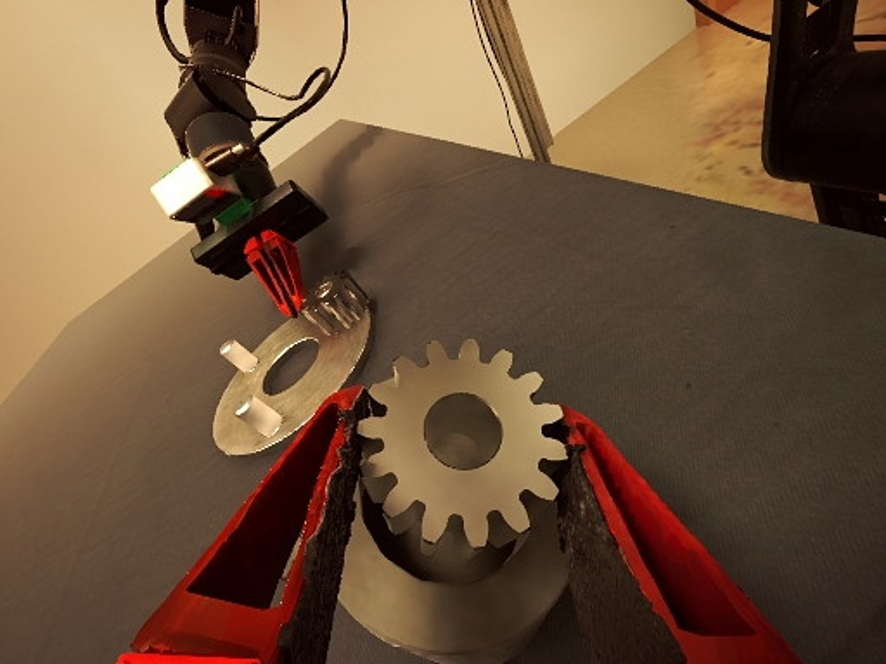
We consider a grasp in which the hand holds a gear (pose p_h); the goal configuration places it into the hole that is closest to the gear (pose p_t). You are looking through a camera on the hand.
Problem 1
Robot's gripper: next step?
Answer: Tilt the gear's rear end 6° further from the camera, pivoting on its leading end. Then guide it straight in.
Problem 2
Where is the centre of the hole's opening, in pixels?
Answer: [448, 481]
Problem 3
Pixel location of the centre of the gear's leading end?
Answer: [453, 463]
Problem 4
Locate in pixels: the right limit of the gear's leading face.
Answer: [536, 492]
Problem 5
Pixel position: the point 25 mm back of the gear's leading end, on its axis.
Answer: [463, 429]
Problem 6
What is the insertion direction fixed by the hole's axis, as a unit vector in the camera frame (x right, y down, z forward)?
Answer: [-0.09, 0.62, 0.78]
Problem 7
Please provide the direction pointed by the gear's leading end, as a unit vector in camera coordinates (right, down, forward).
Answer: [-0.05, 0.53, 0.84]
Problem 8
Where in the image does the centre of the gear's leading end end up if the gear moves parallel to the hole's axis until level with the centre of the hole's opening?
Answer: [448, 479]
